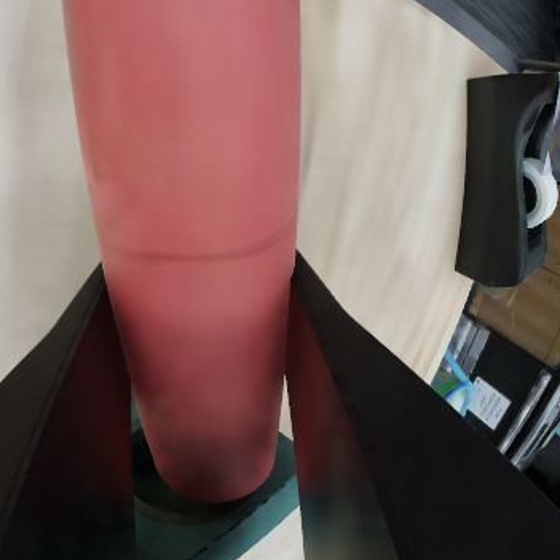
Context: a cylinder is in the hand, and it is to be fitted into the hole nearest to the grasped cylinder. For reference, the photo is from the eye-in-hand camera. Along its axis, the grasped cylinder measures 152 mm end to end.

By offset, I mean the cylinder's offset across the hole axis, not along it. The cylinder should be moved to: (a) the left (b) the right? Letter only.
a
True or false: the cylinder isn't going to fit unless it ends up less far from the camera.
False
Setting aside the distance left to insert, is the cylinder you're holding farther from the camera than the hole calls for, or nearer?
Nearer
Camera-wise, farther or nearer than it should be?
Nearer
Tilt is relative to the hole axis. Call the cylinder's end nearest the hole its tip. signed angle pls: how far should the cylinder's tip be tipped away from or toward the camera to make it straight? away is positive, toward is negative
-5°
